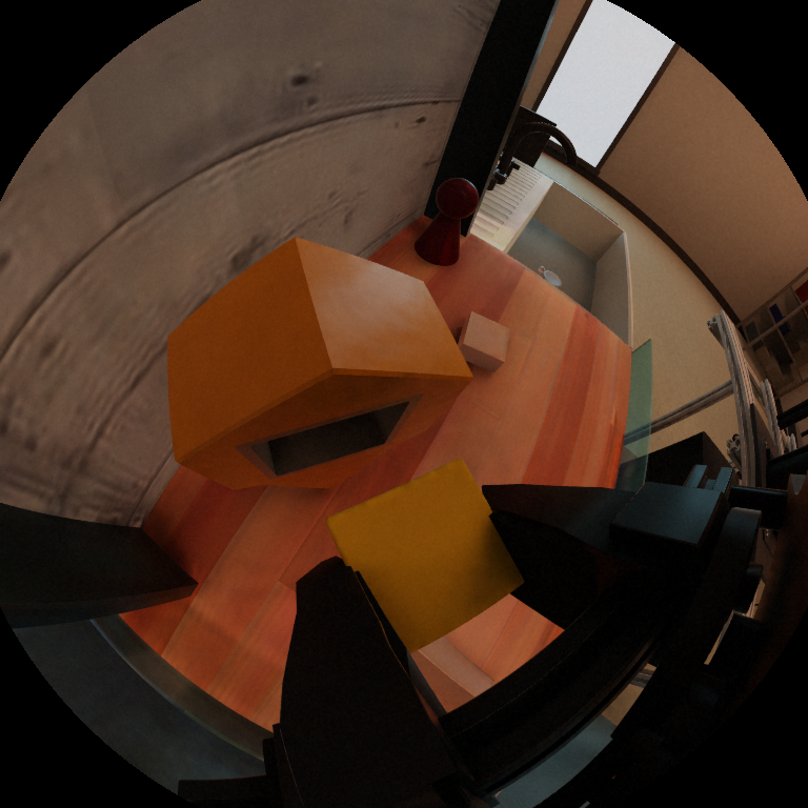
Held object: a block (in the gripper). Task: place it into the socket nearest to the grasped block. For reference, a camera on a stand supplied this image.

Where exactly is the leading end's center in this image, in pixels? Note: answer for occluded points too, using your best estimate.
[388, 501]
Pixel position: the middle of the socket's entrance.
[331, 445]
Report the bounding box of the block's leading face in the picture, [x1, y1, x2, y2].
[323, 455, 462, 533]
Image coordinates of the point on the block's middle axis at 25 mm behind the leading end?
[439, 596]
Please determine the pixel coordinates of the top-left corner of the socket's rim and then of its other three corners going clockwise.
[249, 446], [410, 400], [384, 443], [277, 476]
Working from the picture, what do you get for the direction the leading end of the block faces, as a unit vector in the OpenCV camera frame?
[-0.45, -0.81, 0.37]
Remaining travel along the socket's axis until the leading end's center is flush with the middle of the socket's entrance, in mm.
17.6 mm
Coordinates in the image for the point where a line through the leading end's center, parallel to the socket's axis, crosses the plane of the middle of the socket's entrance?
[362, 431]
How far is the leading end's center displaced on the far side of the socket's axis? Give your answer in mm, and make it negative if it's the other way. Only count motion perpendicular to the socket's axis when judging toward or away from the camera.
-3.0
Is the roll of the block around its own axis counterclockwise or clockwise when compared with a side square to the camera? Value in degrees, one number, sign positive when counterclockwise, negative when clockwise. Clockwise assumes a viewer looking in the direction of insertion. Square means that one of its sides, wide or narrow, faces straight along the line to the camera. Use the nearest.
-11
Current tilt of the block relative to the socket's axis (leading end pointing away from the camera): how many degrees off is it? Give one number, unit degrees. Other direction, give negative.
6
